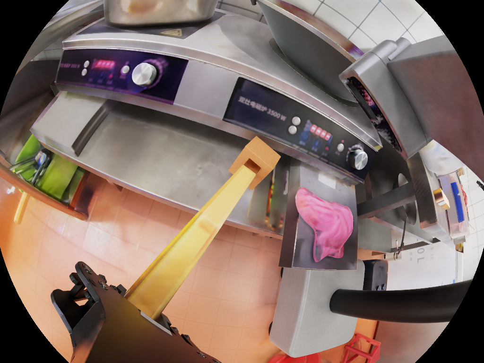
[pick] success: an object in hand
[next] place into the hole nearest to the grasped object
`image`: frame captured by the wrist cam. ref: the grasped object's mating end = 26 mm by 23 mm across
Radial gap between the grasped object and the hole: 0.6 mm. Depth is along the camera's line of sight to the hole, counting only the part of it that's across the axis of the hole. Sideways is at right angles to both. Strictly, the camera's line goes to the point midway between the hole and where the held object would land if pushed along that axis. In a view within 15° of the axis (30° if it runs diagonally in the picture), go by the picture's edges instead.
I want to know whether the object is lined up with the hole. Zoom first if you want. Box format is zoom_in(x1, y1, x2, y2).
zoom_in(190, 120, 290, 220)
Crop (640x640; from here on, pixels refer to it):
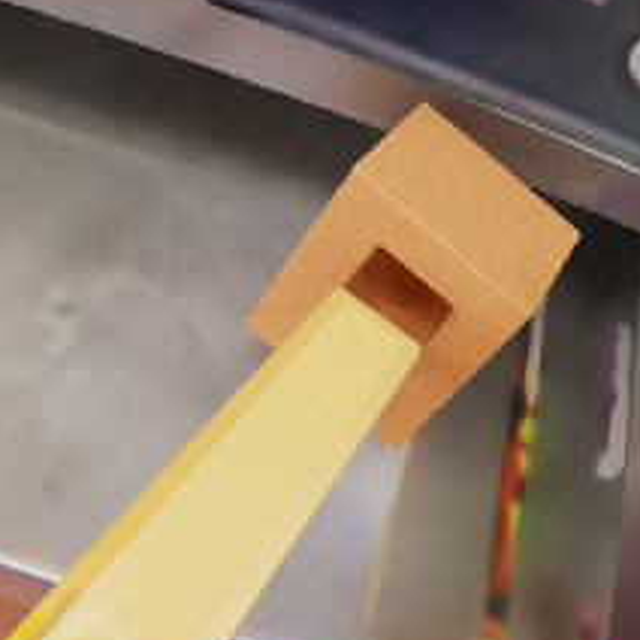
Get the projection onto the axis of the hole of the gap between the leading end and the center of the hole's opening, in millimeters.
21 mm
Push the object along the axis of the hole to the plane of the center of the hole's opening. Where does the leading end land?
(395, 301)
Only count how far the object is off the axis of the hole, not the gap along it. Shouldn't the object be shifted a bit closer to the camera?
No
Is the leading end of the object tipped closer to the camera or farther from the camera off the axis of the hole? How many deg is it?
farther, 4.5 deg
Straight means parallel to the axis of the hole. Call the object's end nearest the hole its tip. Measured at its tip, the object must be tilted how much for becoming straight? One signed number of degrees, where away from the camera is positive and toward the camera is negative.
-4.5°
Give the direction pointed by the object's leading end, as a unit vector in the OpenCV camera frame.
[0.40, -0.52, 0.75]
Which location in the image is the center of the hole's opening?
(394, 306)
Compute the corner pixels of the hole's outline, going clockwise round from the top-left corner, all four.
(376, 241), (462, 313), (411, 368), (330, 300)
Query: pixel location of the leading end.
(360, 345)
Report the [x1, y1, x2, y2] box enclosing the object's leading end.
[298, 281, 425, 406]
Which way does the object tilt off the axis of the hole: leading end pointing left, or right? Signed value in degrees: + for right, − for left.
-0.4
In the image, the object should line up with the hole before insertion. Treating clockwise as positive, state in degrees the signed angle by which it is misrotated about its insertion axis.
-5.0°
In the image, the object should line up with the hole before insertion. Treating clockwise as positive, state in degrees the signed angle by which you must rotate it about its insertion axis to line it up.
+5.0°
